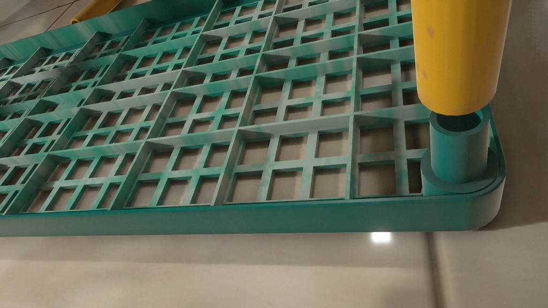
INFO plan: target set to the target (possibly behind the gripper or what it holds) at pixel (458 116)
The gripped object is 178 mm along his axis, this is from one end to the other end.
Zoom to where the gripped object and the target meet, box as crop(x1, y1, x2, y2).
crop(318, 0, 548, 230)
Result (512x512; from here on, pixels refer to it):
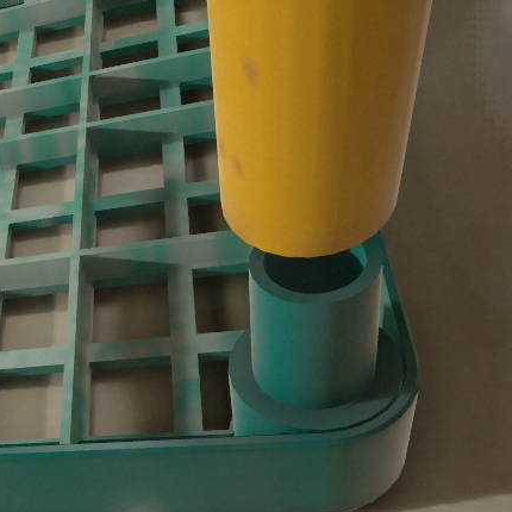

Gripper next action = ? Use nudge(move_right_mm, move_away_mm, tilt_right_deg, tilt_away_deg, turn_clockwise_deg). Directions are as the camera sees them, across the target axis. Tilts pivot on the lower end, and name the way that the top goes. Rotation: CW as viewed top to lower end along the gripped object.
nudge(1.0, -2.1, -2, 7, 0)

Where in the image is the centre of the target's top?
(313, 259)

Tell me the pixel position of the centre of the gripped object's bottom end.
(305, 194)

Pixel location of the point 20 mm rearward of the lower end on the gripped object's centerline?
(312, 66)

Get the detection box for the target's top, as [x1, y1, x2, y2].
[249, 218, 383, 303]

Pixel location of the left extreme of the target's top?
(248, 261)

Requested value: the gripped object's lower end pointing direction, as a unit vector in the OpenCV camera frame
[0.34, 0.53, 0.77]

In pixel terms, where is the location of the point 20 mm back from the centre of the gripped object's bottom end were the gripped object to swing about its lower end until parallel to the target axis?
(306, 51)

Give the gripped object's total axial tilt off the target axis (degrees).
8°

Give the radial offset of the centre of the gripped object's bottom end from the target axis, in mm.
2 mm
